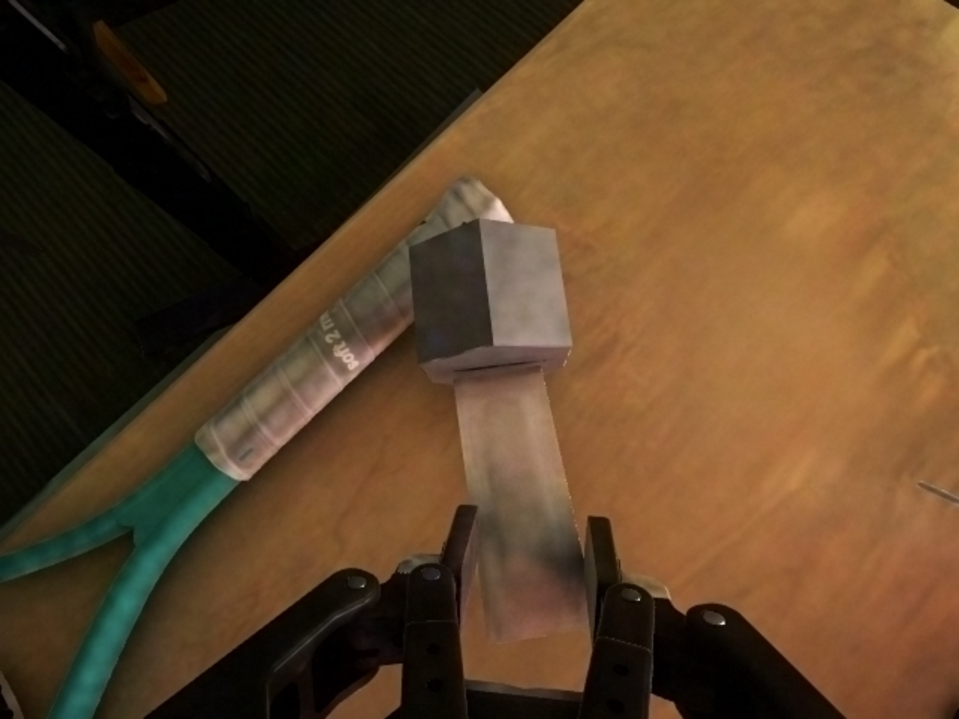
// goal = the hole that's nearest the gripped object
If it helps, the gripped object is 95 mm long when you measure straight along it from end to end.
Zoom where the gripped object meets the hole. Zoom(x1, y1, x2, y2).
zoom(380, 320, 770, 710)
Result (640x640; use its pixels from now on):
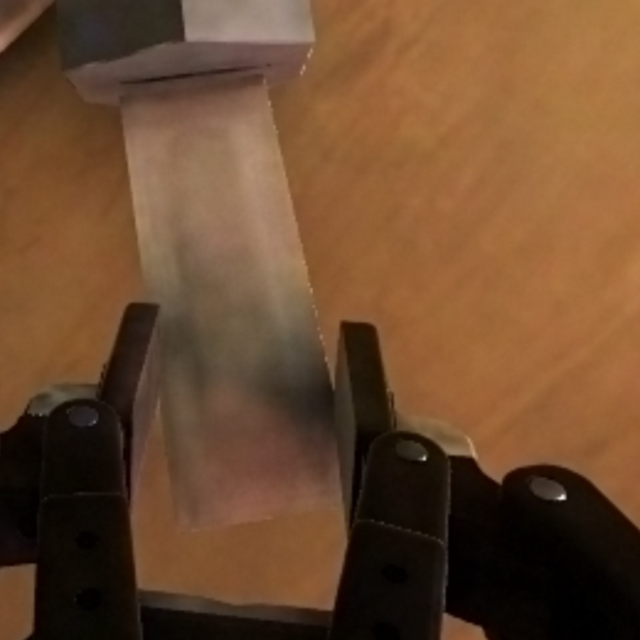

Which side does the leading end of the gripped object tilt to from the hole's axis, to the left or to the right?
left

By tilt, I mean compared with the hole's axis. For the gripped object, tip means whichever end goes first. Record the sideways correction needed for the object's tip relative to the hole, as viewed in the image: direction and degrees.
Right, 3°

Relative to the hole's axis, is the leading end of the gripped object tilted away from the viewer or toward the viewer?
away

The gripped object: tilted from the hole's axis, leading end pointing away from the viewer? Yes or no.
yes

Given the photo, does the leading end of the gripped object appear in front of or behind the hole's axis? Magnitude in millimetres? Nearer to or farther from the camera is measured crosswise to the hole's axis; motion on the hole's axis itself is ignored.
Unclear from this view: somewhere between 9 mm in front and 3 mm behind. I'd look again from closer, or from another side.

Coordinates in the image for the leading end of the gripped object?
x=191, y=85

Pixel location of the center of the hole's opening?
x=190, y=75

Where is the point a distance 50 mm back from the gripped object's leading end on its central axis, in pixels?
x=226, y=287

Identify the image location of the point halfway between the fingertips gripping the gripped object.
x=248, y=354

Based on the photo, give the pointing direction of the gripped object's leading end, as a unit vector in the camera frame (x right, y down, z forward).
[-0.14, -0.87, 0.47]

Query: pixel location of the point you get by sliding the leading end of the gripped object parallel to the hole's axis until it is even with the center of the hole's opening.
x=189, y=75

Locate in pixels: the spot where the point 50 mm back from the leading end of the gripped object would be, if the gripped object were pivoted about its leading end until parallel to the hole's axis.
x=215, y=295
